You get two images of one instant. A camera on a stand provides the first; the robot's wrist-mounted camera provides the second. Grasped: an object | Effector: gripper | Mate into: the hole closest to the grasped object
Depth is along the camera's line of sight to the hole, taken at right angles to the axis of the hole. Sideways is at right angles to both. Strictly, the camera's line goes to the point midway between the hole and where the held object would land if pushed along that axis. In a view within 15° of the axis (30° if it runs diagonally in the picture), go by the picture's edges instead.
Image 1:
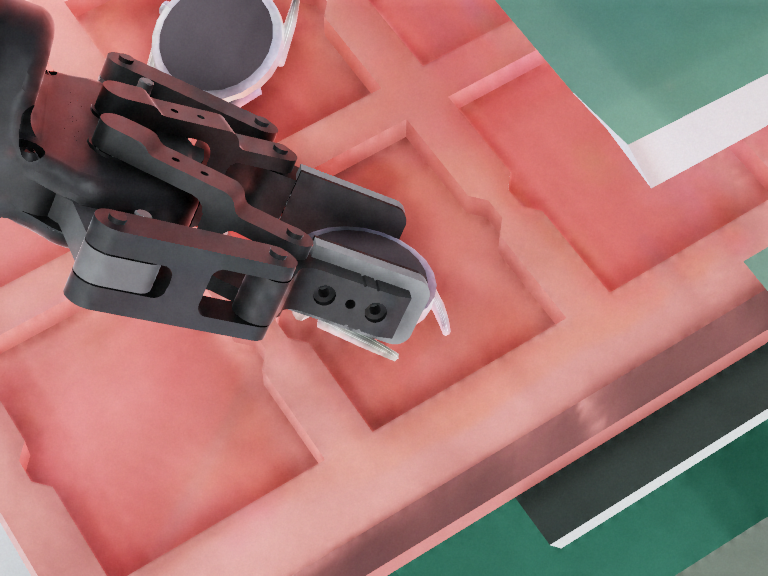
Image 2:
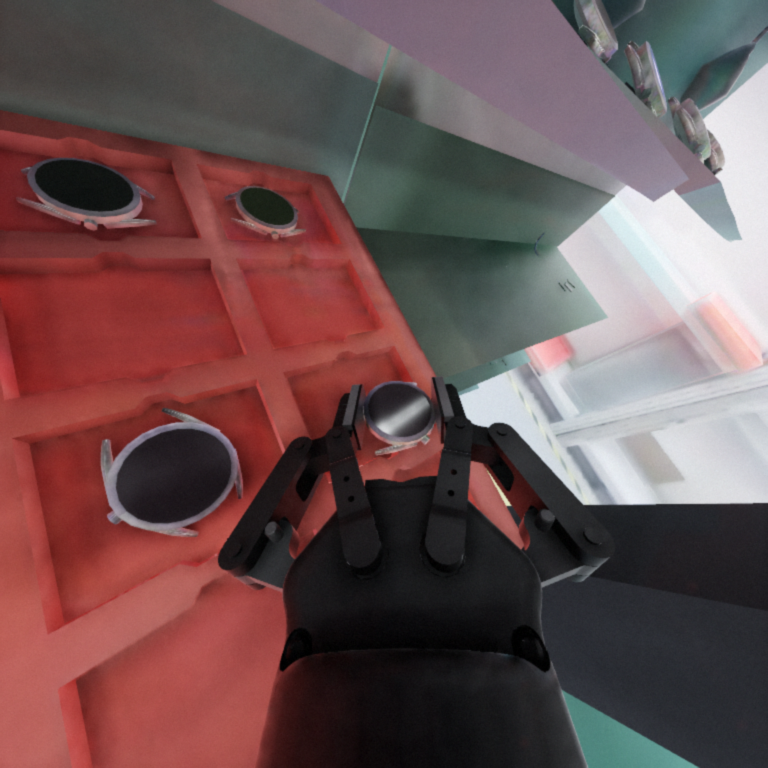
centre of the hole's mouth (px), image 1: (390, 267)
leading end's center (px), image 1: (356, 297)
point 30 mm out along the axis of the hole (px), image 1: (391, 216)
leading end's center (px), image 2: (397, 416)
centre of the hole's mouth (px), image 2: (367, 402)
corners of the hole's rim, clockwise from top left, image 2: (280, 366), (392, 340), (439, 431), (331, 491)
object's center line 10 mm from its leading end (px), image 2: (399, 408)
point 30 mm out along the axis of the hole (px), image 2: (387, 385)
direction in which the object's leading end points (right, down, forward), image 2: [-0.10, 0.62, 0.78]
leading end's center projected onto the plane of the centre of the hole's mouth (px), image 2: (389, 421)
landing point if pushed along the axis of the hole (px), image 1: (356, 315)
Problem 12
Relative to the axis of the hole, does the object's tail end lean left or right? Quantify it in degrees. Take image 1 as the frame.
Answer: 11° right
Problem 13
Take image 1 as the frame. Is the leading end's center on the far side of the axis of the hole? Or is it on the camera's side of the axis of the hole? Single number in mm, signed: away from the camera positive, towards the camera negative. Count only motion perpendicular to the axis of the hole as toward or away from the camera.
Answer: -17.7
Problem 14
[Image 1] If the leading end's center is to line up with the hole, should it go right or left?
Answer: right
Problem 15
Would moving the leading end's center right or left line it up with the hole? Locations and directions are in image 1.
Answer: right
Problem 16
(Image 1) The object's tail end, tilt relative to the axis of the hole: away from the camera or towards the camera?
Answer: away
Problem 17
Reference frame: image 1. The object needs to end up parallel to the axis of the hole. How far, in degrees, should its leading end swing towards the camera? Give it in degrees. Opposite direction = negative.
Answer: -21
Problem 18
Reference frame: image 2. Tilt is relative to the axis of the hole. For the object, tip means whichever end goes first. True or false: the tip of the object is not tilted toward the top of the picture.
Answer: True
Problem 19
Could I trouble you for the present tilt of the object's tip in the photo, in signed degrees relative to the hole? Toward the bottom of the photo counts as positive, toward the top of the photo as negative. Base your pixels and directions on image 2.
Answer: +23°
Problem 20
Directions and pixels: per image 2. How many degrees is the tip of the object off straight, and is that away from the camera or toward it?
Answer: 7°, away from the camera
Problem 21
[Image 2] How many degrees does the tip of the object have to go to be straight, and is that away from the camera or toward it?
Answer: 7°, toward the camera
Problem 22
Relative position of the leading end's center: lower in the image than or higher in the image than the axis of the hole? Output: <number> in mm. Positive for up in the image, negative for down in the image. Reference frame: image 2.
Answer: -19.9
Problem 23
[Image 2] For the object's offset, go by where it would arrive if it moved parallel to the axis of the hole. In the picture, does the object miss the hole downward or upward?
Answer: It misses downward in the picture.
